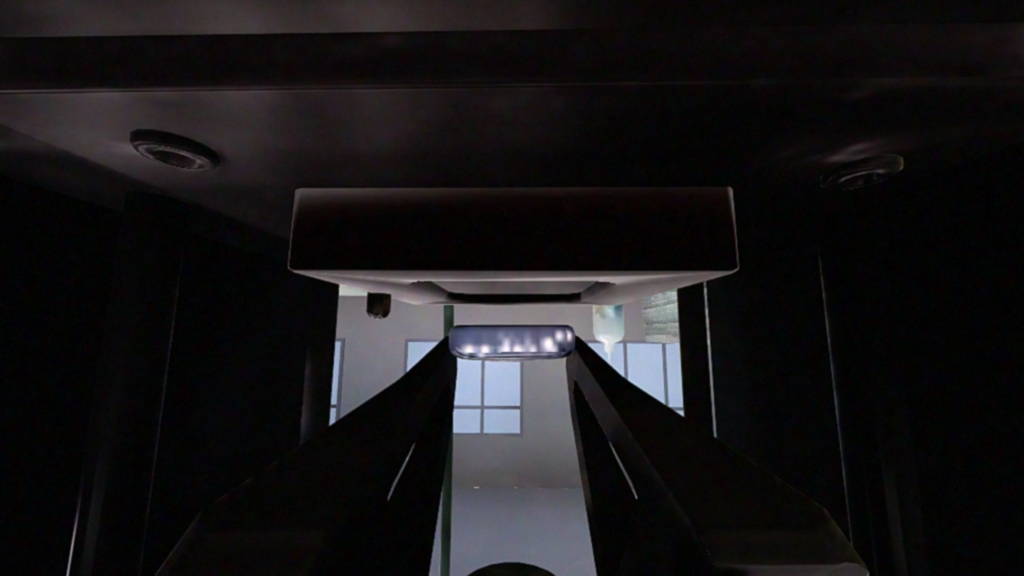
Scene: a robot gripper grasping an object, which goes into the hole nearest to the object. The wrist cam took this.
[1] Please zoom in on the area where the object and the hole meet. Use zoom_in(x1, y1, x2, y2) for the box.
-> zoom_in(330, 140, 700, 510)
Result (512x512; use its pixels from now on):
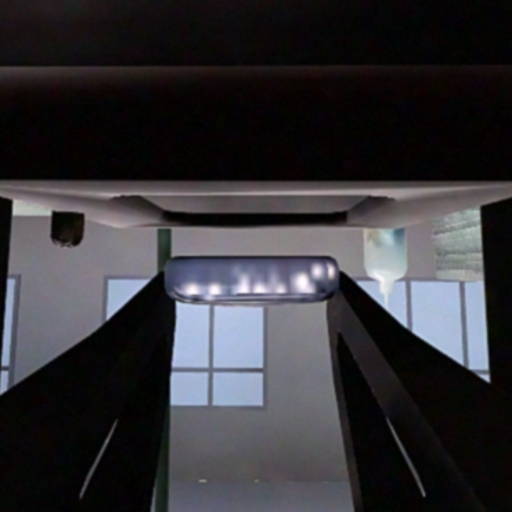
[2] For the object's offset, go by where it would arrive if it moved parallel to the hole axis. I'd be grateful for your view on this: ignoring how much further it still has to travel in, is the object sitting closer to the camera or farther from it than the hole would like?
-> farther
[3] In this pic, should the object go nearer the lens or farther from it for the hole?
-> Nearer
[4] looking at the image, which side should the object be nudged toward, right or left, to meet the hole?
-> right
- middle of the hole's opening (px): (254, 214)
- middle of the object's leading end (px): (250, 257)
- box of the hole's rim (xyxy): [93, 194, 411, 225]
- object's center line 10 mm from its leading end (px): (250, 297)
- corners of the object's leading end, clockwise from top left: (159, 255), (345, 255), (311, 258), (183, 258)
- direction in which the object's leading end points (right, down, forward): [0.00, -0.99, 0.13]
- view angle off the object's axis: 89°
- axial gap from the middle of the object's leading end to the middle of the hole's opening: 8.4 mm
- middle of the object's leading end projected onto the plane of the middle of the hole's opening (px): (250, 224)
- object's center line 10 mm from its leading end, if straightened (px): (249, 297)
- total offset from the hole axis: 23.7 mm
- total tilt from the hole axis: 1°
